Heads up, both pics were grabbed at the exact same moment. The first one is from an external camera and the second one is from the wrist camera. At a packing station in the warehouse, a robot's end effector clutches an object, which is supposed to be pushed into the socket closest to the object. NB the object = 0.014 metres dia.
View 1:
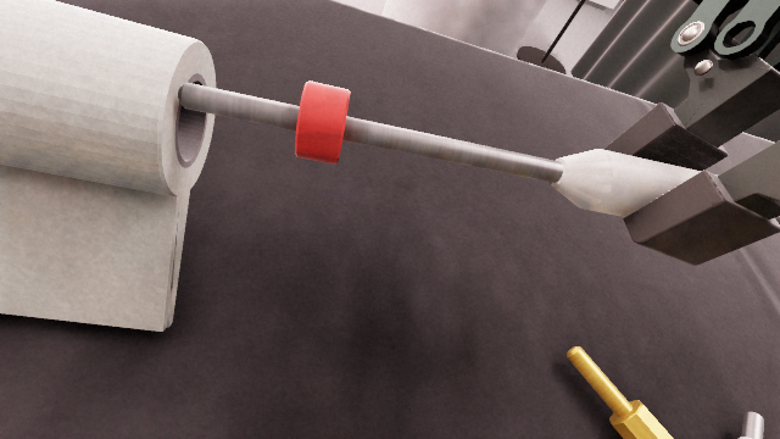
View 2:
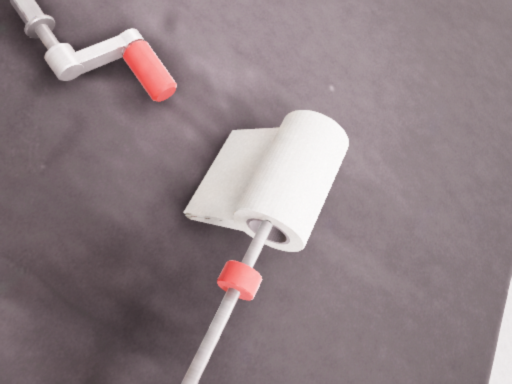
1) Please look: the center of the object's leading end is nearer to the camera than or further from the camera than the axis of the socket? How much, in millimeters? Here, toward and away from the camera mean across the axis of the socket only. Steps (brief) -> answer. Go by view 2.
View 2: leading end at (268, 221), socket at (267, 231)
View 1: leading end at (181, 94), socket at (193, 121)
Let g be the gap along the axis, d the offset away from view 2's camera, and s the offset to the right in view 2
s ≈ -1.6 mm
In view 2 it looks -3.4 mm out along the axis: 0.94 g + 0.35 d = -3.4
In view 1 it looks -4.2 mm across the axis (down is positive): 0.53 d - 0.85 s = -4.2
Solving: g = 0.3 mm, d = -10.5 mm
Answer: 10.5 mm nearer
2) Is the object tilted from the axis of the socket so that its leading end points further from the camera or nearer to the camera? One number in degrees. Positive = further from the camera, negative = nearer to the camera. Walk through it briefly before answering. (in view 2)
If it were straight, the object would be seen about 68° from end-on
It's seen about 65° from end-on
Its tail end leans 68 - 65 = 3° nearer to the camera, so its leading end points further from the camera
Answer: 3
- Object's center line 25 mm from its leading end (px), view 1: (322, 123)
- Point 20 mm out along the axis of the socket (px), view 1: (293, 144)
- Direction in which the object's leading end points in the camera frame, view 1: [-0.97, -0.16, -0.17]
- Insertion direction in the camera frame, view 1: [-0.96, -0.19, -0.21]
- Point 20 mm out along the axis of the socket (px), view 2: (246, 276)
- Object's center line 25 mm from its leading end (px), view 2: (239, 280)
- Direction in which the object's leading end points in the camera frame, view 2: [0.41, -0.79, 0.46]
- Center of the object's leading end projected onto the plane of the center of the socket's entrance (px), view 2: (268, 221)
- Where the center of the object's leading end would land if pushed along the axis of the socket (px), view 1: (179, 94)
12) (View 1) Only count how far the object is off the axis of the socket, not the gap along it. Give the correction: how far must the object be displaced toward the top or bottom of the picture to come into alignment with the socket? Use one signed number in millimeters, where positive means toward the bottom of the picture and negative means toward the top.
+4.5 mm
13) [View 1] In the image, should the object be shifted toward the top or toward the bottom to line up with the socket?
Toward the bottom
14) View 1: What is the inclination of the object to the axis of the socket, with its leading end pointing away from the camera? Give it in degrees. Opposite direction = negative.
2
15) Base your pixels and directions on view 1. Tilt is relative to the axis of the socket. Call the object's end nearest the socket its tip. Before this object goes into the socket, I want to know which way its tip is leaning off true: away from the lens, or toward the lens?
Away from the lens
